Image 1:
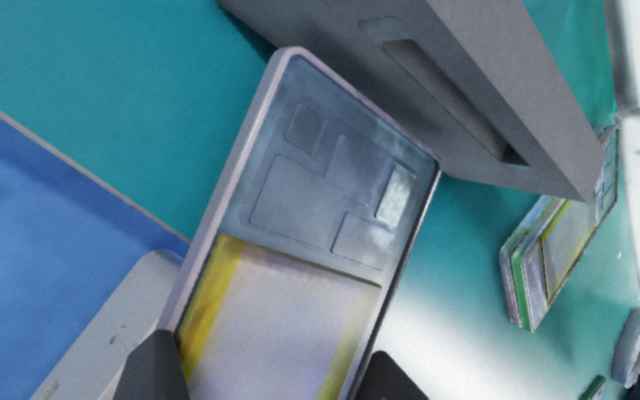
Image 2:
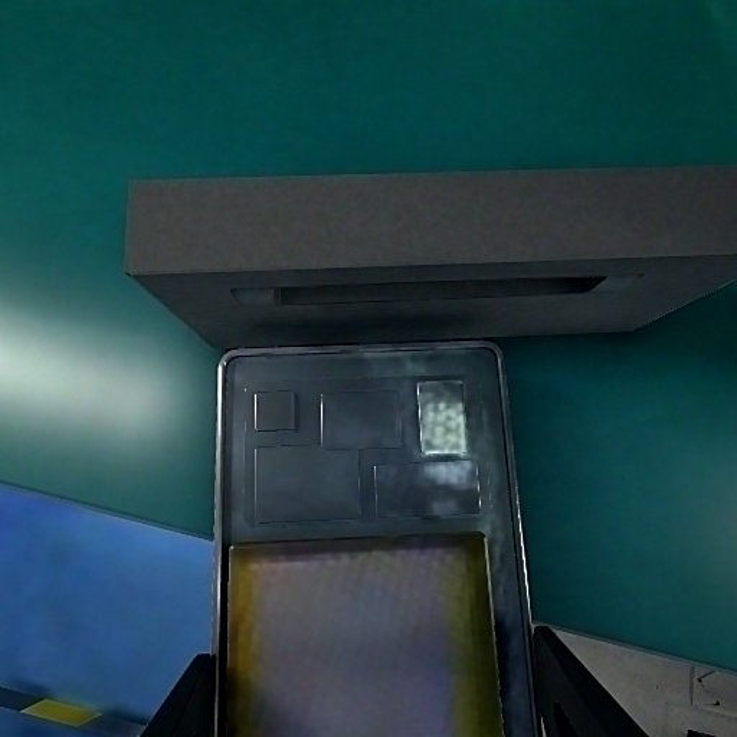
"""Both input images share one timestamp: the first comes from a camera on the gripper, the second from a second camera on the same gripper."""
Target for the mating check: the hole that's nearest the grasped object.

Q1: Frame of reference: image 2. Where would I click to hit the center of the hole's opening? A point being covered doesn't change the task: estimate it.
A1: (437, 290)
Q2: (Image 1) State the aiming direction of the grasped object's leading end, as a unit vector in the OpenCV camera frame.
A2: [0.38, -0.92, 0.07]
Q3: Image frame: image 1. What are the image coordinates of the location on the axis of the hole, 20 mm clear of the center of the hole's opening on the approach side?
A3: (445, 174)
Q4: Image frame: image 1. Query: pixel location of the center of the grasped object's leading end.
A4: (377, 111)
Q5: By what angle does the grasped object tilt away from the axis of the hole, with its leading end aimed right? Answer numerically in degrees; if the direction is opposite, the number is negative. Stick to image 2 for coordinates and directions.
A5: 1
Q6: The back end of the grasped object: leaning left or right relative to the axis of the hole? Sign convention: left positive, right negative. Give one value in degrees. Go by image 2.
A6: 1
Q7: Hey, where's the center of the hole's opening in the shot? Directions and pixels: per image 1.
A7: (468, 115)
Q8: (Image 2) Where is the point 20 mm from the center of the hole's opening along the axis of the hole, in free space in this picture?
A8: (443, 367)
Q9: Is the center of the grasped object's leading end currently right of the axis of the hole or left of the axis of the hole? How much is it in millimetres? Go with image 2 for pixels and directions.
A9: Left, 21 mm
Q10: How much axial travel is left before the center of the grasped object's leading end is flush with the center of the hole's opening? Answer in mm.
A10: 9 mm
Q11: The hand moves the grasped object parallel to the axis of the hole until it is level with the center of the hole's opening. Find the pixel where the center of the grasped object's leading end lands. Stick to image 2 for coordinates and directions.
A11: (360, 317)
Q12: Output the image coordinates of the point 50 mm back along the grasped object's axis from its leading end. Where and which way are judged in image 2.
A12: (368, 528)
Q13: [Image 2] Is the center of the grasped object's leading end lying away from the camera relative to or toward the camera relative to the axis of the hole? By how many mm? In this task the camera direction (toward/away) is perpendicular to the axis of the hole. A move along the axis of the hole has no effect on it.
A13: Away, 17 mm
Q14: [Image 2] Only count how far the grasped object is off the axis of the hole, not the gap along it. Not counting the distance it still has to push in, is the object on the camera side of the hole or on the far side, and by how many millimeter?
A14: On the far side, 17 mm.
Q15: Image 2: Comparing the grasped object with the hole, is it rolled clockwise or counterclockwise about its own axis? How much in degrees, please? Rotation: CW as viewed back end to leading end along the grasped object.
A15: Counterclockwise, 1°
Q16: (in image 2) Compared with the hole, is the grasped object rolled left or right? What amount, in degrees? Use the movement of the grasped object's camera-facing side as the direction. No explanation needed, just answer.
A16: Left, 1°
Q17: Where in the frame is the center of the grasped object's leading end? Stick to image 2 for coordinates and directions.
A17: (362, 346)
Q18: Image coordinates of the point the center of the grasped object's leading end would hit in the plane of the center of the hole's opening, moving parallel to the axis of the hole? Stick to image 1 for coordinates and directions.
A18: (387, 85)
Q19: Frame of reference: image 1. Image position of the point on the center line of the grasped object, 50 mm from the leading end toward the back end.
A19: (318, 257)
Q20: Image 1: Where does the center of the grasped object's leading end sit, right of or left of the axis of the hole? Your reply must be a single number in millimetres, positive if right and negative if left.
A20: -27
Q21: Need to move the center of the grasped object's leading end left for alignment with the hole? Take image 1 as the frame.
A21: No
